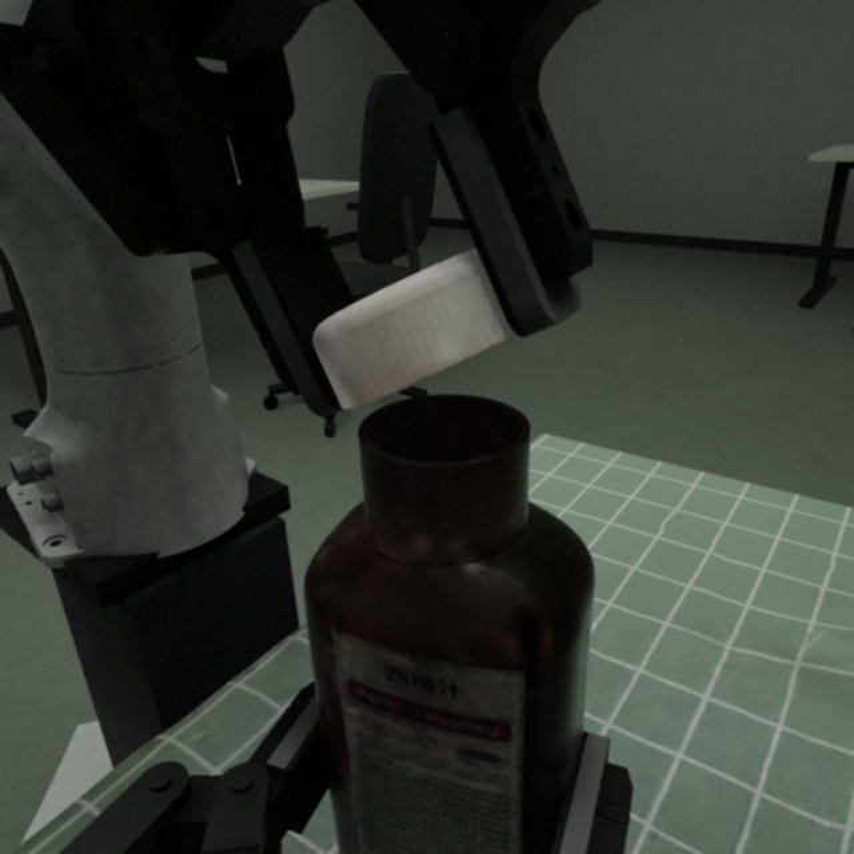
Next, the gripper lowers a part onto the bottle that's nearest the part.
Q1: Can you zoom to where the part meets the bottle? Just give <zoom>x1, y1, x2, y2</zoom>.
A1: <zoom>280, 280, 580, 580</zoom>
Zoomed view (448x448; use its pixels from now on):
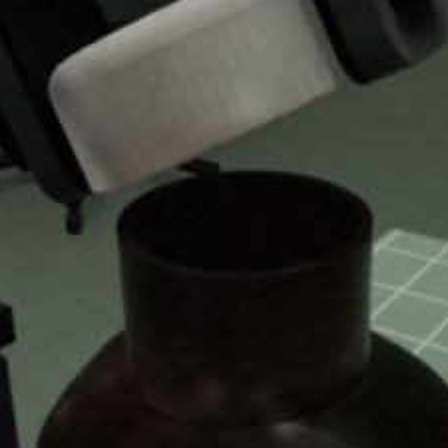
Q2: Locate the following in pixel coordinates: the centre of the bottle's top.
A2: (244, 218)
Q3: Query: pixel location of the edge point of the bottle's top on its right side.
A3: (373, 214)
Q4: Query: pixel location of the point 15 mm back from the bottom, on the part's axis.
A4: (191, 18)
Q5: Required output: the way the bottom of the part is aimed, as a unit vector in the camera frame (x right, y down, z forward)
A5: [0.42, 0.90, 0.14]
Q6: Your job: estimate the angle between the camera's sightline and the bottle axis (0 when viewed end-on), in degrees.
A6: 65.4°
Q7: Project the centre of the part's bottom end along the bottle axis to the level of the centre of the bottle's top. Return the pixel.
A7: (242, 218)
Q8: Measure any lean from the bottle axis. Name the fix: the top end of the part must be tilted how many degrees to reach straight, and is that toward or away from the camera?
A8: 15.2 degrees toward the camera
